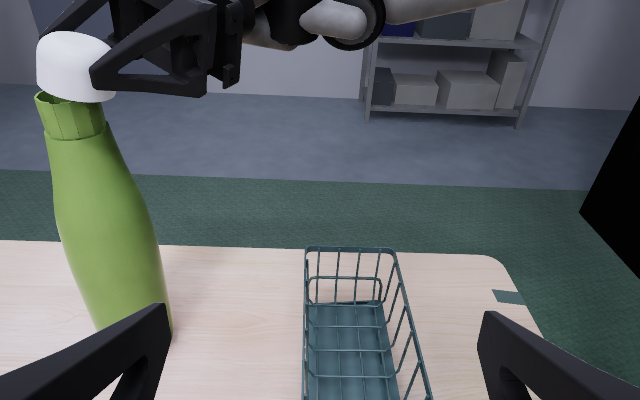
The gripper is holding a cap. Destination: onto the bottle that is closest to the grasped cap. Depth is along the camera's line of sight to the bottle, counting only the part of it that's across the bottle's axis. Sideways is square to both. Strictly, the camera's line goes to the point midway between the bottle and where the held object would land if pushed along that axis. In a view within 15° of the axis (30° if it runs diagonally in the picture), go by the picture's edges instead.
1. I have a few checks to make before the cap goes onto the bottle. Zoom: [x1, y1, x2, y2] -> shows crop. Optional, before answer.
[0, 20, 190, 210]
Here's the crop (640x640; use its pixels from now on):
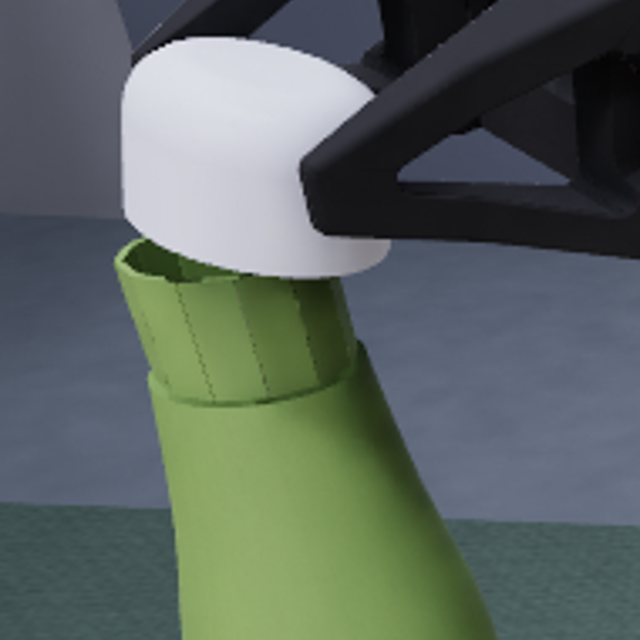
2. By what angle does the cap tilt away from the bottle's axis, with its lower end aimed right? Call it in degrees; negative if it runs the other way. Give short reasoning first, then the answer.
Lower end at (262, 225)
30 mm back along its center line: (267, 68)
If it were straight, that would be at (214, 59)
The difference has a component of 49.6 px right
At about 6.35 px/mm, that's 49.6 / 6.35 = 7.8 mm
Its rear end leans asin(7.8 / 30) = 15° that way, so its lower end points left
Final answer: -15
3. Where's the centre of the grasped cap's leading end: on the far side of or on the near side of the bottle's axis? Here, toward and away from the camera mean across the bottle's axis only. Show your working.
Lower end at (262, 225), bottle at (224, 248)
Gap along the axis ≈ 8.4 mm
Pushed straight on, it lands at (274, 267)
Its miss has a component of 26.2 px to the near side
Scale that way ≈ 1.71 px/mm
Offset = 26.2 / 1.71 = 15.3 mm
Final answer: near side
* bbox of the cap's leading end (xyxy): [124, 176, 389, 277]
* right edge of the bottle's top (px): (328, 235)
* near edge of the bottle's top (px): (232, 279)
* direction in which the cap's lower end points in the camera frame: [-0.33, 0.80, 0.50]
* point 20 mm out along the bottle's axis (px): (192, 145)
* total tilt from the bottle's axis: 17°
